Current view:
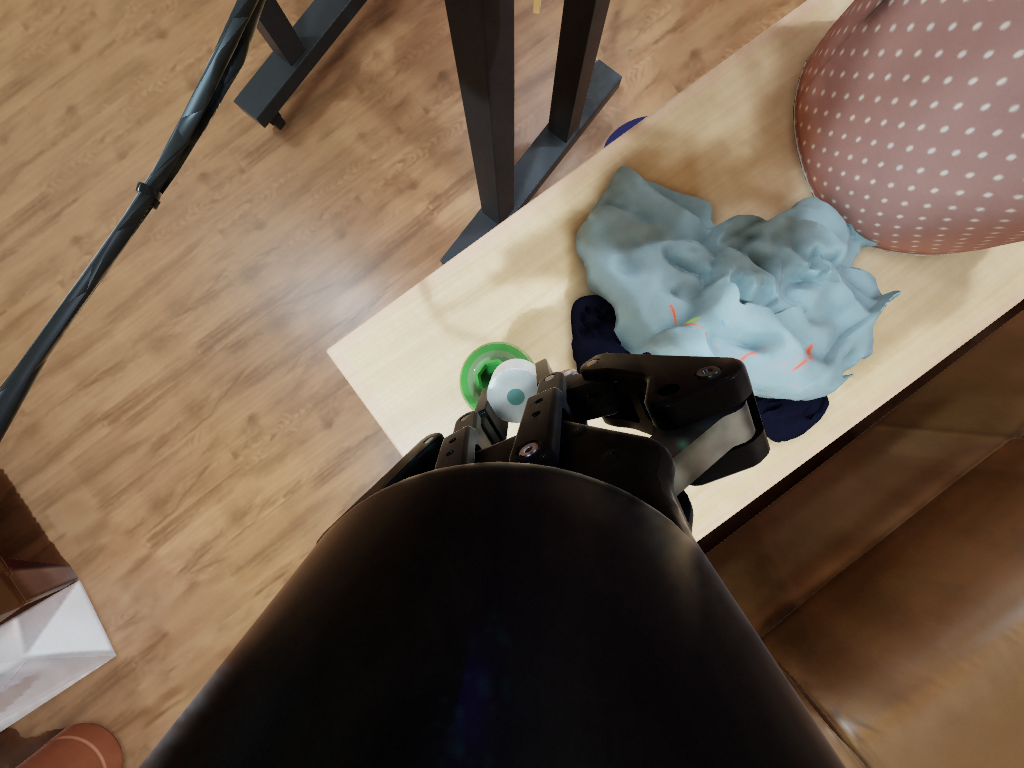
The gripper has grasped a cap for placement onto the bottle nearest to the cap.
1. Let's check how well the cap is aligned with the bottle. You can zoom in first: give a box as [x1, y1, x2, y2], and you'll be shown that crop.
[440, 300, 570, 430]
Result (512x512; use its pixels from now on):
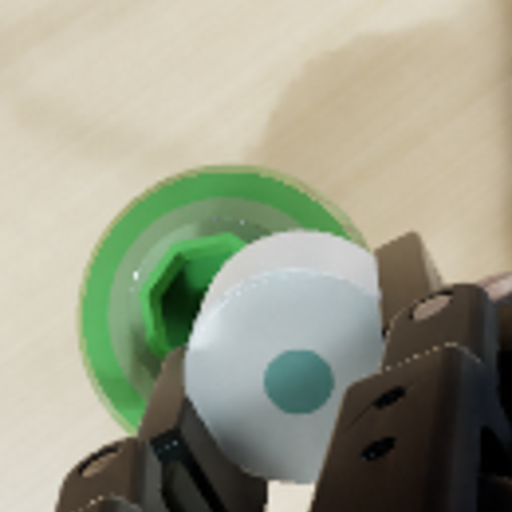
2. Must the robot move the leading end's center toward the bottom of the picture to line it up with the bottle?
No
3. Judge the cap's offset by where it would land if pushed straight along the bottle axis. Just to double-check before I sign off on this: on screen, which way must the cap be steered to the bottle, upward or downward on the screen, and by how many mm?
Upward, 3.7 mm
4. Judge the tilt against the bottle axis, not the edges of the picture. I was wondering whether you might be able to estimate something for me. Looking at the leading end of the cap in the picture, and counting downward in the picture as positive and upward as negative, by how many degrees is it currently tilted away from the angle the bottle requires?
-20°
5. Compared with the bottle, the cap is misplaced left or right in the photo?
Right
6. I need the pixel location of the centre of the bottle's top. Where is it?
[214, 308]
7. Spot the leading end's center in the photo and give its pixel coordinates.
[303, 329]
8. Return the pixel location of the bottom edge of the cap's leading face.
[305, 424]
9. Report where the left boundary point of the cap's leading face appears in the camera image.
[200, 327]
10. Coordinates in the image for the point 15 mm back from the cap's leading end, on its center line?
[300, 366]
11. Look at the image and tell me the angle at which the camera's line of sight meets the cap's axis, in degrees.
19
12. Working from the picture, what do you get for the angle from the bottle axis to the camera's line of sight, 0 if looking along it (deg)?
4
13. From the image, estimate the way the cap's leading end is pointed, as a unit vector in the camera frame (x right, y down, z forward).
[0.05, -0.33, 0.94]
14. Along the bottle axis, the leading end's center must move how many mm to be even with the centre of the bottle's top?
Unclear from nearly end-on: roughly 8 to 28 mm. A look from the side would help.
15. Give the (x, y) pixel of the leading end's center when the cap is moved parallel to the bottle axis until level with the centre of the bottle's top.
[302, 331]
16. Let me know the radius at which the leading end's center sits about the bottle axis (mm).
14.7
